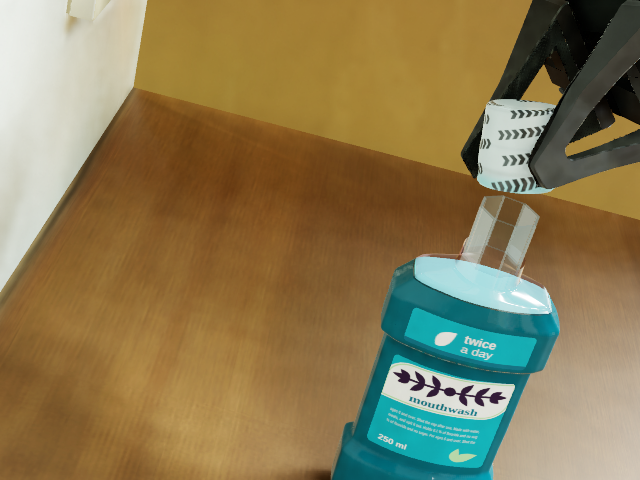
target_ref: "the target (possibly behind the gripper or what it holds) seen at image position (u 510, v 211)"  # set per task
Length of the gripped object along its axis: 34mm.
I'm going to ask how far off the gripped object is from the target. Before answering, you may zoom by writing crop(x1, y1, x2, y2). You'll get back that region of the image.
crop(420, 80, 610, 270)
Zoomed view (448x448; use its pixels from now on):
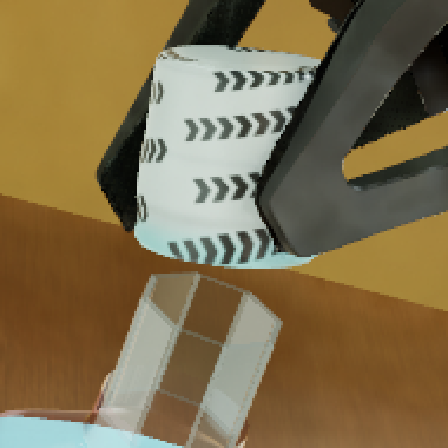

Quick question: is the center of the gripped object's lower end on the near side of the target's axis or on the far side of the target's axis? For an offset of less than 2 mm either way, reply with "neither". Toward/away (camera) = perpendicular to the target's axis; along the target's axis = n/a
far side

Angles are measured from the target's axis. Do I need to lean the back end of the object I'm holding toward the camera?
Yes.

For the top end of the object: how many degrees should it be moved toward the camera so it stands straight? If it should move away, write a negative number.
+12.2°
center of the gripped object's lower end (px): (225,248)
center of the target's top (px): (212,309)
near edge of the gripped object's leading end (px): (213,266)
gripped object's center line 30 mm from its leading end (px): (244,80)
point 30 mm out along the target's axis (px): (268,162)
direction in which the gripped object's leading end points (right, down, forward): [-0.06, 0.96, 0.27]
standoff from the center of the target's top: 11 mm
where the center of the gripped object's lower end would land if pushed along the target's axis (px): (206,298)
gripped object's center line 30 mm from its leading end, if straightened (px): (281,98)
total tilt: 18.4 degrees
